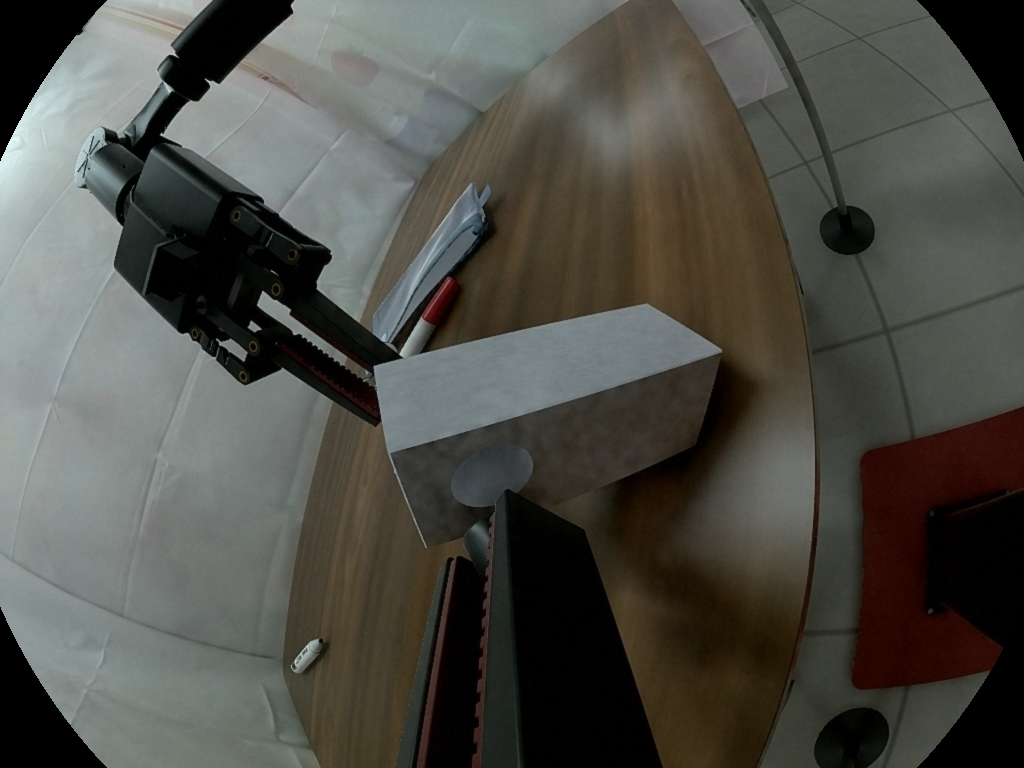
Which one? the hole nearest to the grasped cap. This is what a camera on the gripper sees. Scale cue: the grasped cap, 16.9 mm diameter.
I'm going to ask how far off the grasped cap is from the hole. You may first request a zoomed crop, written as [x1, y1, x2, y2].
[380, 420, 570, 610]
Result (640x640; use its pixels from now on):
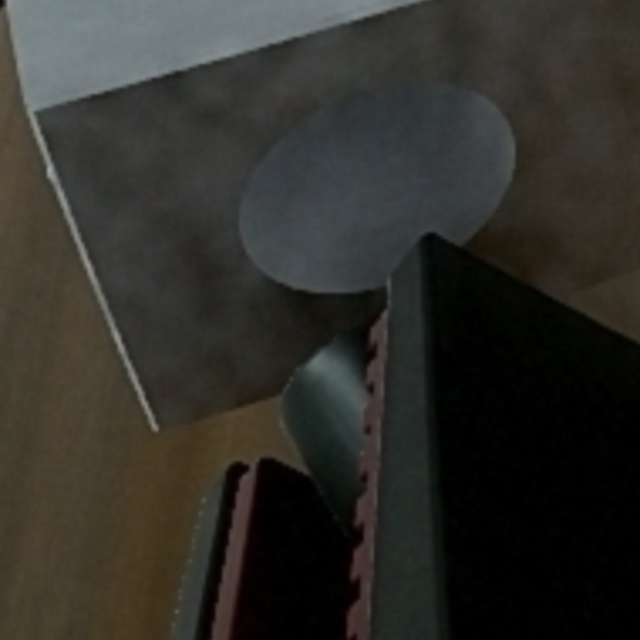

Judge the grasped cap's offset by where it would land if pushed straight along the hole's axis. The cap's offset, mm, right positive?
-5.6 mm

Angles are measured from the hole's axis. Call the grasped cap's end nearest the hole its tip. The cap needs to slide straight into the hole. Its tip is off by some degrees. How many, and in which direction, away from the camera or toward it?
7.5 degrees, toward the camera.

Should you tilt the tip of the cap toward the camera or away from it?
away

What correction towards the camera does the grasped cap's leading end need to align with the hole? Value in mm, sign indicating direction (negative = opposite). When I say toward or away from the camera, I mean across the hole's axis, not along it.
11.1

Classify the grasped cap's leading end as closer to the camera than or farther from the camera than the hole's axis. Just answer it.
Farther

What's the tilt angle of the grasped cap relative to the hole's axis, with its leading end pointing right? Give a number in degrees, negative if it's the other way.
-5.9

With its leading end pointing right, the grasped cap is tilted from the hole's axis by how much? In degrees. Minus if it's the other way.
-5.9

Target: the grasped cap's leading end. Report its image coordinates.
(378,369)

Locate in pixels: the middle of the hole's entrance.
(381,194)

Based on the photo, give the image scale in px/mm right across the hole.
13.9

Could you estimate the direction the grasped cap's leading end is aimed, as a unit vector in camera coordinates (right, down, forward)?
[-0.48, -0.56, 0.67]

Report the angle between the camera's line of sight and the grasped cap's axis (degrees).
63.9 deg

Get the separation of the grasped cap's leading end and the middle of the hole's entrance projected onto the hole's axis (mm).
6.3 mm

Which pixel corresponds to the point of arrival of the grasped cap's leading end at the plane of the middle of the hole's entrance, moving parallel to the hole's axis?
(351,307)

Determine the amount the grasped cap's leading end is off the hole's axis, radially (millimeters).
12.4 mm
